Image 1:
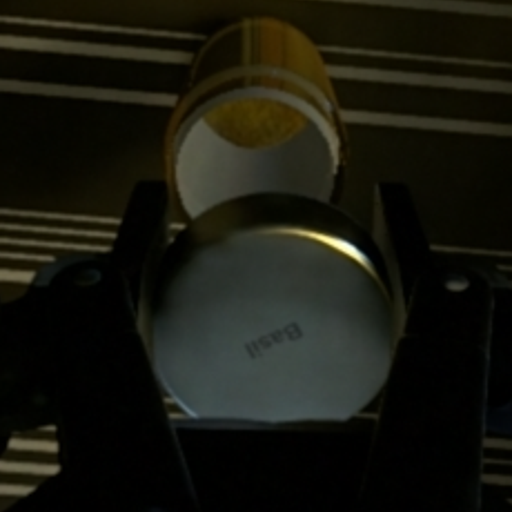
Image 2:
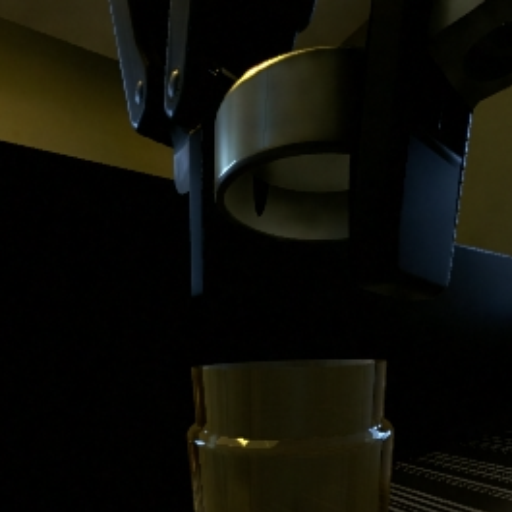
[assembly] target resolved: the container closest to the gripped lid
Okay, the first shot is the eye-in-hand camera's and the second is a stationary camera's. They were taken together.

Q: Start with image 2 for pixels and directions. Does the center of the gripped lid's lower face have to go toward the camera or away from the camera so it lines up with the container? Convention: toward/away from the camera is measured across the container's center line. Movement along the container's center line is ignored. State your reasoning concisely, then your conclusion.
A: Image 2: leading end at x=320, y=209, container at x=288, y=418
Image 1: leading end at x=272, y=297, container at x=255, y=157
Let g be the gap along the axis, d the offset away from image 2's camera, and s the offset to the right in image 2
s ≈ 6.9 mm
In image 2 it looks 43.4 mm out along the axis: 0.98 g + 0.18 d - 0.01 s = 43.4
In image 1 it looks 3.5 mm across the axis (right is positive): 0.7 d - 0.72 s = 3.5
Solving: g = 42.1 mm, d = 12.1 mm
So: toward
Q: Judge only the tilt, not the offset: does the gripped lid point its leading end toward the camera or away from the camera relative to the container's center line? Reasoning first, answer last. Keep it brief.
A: If it were straight, the gripped lid would be seen about 107° from end-on
It's seen about 111° from end-on
Its tail end leans 111 - 107 = 4° away from the camera, so its leading end points toward the camera
So: toward
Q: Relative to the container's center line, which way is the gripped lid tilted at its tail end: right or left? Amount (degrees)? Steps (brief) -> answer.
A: Leading end at x=320, y=209
10 mm back along its center line: x=324, y=153
If it were straight, that would be at x=321, y=151
The difference has a component of 3.2 px right
At about 5.0 px/mm, that's 3.2 / 5.0 = 0.6 mm
Its tail end leans asin(0.6 / 10) = 3° that way, so its leading end points left
So: right, 3°
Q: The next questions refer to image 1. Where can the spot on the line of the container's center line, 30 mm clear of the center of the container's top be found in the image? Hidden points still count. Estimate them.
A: x=255, y=205
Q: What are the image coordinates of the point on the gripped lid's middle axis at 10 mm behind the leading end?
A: x=273, y=329
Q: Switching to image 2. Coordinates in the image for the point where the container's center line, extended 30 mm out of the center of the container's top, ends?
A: x=286, y=262
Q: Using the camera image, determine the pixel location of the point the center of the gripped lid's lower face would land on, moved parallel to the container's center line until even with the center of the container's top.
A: x=318, y=408
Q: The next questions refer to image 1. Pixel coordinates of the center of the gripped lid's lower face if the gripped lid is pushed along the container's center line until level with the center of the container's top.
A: x=269, y=212
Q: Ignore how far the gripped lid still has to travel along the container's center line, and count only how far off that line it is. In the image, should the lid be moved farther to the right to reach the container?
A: No
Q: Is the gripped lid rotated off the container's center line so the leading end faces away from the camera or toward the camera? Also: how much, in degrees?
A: toward, 6°
